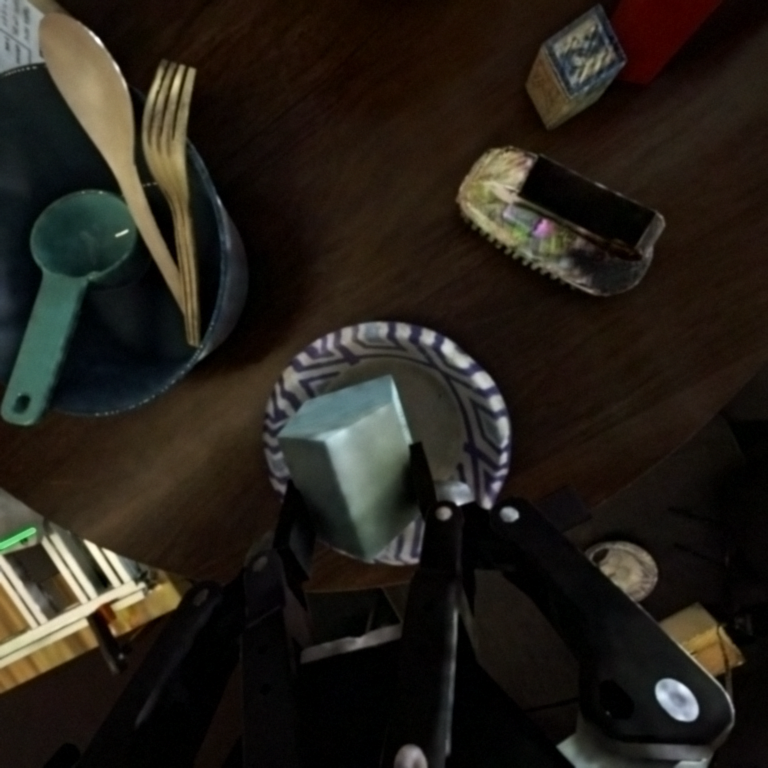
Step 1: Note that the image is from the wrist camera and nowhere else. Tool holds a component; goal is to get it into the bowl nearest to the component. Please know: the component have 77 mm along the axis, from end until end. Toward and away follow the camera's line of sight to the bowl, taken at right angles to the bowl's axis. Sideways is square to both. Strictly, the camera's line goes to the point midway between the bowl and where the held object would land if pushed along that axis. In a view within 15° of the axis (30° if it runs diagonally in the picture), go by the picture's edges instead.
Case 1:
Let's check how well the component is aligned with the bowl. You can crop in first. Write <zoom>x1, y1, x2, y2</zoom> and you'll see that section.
<zoom>190, 210, 650, 670</zoom>
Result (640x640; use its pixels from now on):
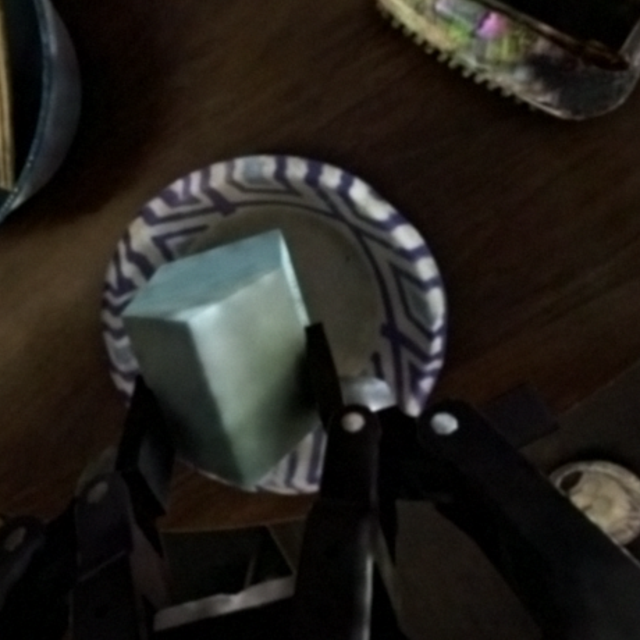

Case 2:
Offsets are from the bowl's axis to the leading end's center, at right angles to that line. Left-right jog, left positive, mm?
-15.8 mm

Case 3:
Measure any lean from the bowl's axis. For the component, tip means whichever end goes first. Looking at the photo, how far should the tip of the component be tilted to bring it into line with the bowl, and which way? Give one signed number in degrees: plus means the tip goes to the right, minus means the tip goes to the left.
8°

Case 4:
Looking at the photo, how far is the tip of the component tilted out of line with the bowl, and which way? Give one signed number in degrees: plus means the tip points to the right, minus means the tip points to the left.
-8°

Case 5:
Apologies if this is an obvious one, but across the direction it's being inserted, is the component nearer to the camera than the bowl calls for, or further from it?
nearer

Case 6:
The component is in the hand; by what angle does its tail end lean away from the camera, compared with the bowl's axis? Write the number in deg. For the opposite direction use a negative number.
+1

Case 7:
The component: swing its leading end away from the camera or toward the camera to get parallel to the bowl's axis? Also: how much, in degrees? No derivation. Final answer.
1 deg away

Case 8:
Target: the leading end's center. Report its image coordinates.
(240, 303)

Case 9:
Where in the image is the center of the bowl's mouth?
(265, 336)

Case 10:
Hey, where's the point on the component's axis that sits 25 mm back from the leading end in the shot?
(235, 328)

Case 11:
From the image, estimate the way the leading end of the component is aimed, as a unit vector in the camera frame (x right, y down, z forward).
[0.00, -0.23, 0.97]

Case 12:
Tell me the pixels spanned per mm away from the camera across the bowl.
2.2

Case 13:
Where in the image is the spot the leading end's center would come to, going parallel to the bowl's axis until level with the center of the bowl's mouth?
(242, 299)
